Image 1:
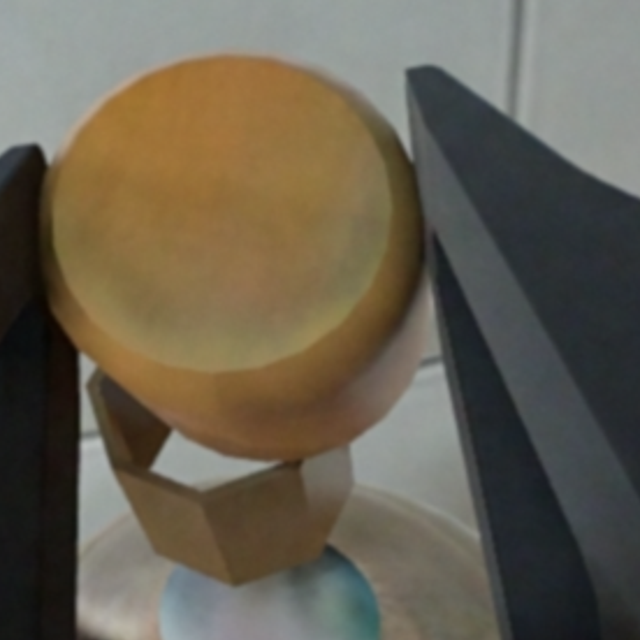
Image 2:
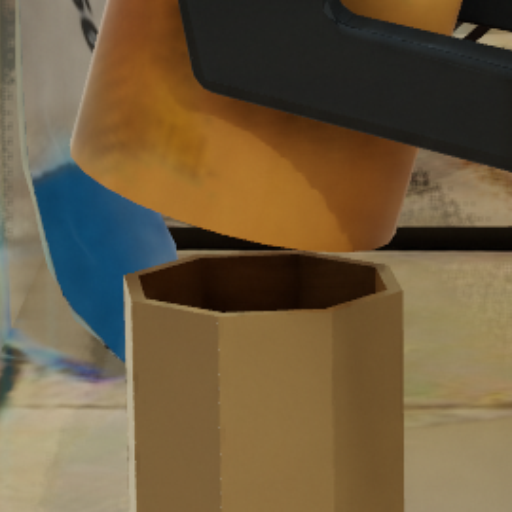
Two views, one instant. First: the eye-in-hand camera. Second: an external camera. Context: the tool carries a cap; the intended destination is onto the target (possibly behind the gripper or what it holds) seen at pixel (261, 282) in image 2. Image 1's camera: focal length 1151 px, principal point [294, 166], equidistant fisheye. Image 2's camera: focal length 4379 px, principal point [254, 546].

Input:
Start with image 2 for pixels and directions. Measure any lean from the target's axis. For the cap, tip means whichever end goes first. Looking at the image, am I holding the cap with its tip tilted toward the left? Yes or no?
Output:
Yes
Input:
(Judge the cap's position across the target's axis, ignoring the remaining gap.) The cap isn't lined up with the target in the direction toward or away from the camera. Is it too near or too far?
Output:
Too far
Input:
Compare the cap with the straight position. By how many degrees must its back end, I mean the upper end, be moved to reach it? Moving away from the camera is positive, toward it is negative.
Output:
+4°
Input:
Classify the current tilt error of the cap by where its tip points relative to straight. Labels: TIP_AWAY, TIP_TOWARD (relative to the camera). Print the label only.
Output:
TIP_AWAY
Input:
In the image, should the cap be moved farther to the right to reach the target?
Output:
Yes
